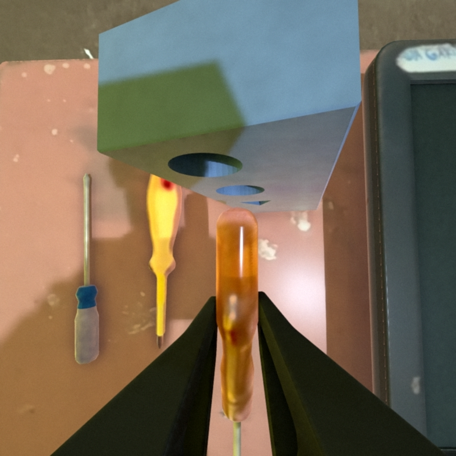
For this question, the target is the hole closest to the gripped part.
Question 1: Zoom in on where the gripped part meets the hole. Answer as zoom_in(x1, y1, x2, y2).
zoom_in(180, 140, 390, 350)
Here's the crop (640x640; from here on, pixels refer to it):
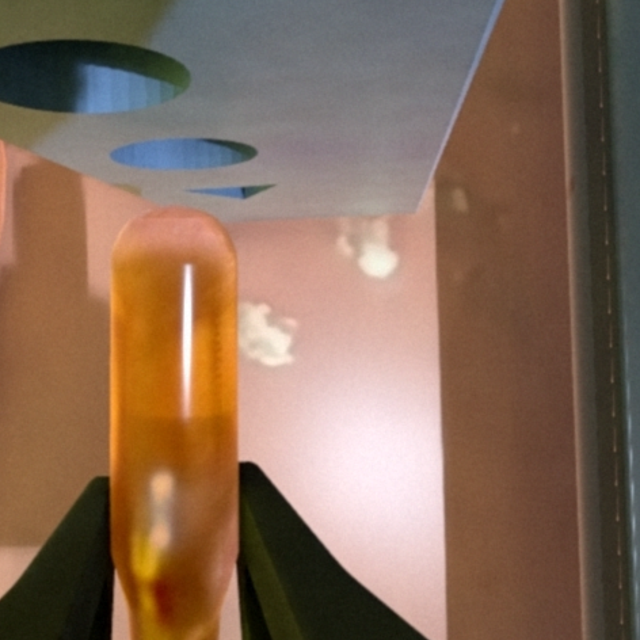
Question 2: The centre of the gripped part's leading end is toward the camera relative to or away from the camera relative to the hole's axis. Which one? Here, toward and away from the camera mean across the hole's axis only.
Toward
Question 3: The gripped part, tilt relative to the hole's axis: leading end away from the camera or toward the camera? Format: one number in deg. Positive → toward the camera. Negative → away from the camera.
+7
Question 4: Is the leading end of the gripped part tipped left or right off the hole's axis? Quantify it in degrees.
1 deg right
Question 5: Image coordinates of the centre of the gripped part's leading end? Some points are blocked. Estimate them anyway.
[173, 204]
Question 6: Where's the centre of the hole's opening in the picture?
[183, 155]
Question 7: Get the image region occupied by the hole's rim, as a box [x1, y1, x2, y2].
[109, 138, 258, 169]
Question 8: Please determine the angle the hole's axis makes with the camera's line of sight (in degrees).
78
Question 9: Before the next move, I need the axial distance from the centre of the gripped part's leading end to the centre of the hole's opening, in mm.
8
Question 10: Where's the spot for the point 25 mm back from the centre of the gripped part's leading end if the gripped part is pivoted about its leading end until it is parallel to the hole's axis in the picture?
[176, 374]
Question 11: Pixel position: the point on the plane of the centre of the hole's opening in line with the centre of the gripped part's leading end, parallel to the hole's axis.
[173, 152]
